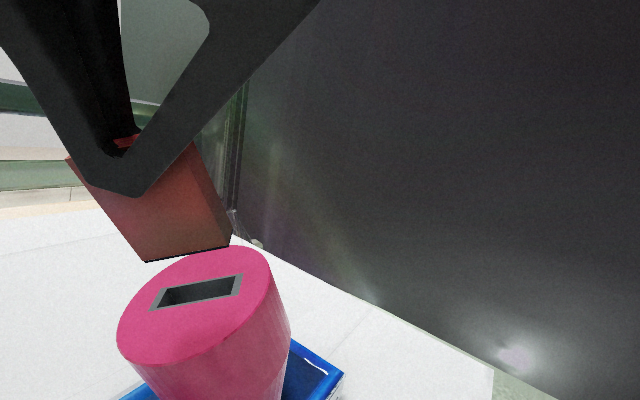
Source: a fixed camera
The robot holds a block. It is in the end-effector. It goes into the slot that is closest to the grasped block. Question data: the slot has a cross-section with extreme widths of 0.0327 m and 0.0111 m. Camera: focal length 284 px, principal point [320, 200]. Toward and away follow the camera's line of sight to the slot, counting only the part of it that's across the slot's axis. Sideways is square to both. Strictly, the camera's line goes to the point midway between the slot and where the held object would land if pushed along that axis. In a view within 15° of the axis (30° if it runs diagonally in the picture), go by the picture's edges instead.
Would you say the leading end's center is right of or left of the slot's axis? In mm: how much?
right, 5.6 mm
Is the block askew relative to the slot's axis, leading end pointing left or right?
right
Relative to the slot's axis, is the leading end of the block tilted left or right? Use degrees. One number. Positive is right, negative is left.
3
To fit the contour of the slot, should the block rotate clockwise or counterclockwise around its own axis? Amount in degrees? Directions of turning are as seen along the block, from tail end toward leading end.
0°
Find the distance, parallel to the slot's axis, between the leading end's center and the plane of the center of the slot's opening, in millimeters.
27.8 mm
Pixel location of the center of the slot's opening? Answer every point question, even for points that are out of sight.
[197, 291]
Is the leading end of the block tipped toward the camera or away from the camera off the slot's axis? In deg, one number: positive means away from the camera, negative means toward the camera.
5
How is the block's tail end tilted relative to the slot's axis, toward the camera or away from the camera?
toward
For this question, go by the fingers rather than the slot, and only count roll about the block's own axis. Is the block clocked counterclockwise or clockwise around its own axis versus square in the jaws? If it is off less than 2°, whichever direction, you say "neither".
neither
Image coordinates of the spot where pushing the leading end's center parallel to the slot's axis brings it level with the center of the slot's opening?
[217, 297]
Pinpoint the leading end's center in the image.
[190, 246]
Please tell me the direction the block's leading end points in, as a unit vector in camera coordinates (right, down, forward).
[0.17, 0.81, 0.57]
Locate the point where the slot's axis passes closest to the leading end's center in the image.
[170, 242]
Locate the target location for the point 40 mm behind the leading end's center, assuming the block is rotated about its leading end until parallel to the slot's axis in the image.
[138, 145]
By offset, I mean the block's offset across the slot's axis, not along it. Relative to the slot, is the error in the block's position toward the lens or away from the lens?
Toward the lens
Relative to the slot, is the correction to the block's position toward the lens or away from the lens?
Away from the lens
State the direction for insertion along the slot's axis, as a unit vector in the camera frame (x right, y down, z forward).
[0.18, 0.86, 0.48]
